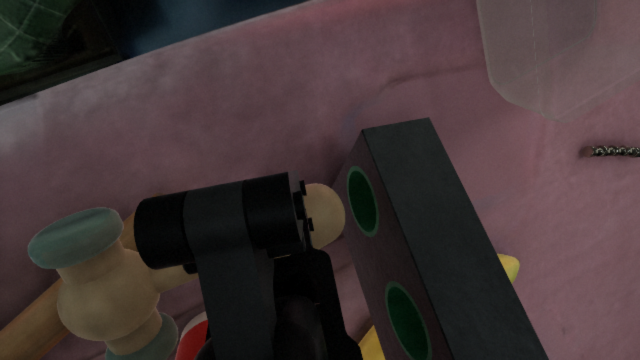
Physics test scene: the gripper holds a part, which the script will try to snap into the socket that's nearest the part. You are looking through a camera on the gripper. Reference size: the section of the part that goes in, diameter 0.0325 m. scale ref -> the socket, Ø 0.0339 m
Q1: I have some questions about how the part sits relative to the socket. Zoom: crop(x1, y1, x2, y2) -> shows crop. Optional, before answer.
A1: crop(120, 0, 480, 360)
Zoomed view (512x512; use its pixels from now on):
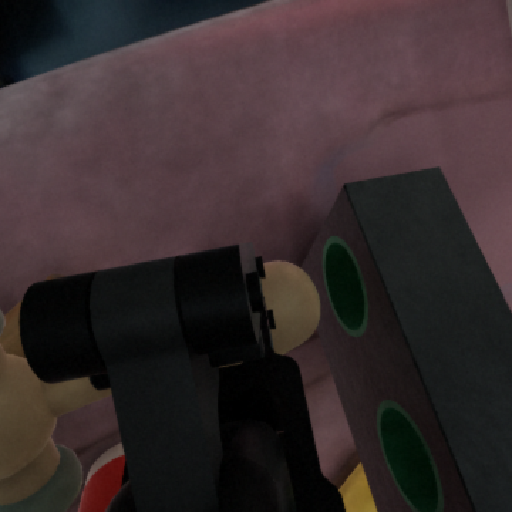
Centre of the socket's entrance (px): (343, 286)
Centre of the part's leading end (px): (312, 292)
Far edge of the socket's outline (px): (328, 289)
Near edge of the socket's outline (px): (360, 282)
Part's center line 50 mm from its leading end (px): (182, 342)
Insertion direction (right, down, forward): [0.94, -0.20, 0.27]
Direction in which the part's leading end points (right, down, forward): [0.90, -0.32, 0.31]
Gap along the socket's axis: 12.5 mm
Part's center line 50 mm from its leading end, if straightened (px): (177, 324)
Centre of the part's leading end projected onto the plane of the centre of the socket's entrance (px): (342, 284)

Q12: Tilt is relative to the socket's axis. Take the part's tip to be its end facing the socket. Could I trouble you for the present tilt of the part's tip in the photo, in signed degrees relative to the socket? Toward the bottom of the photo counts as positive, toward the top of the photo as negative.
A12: -7°

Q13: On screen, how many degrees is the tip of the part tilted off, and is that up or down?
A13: 7°, up

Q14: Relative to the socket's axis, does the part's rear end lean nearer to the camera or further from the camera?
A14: Nearer

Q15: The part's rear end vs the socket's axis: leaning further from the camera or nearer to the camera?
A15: Nearer
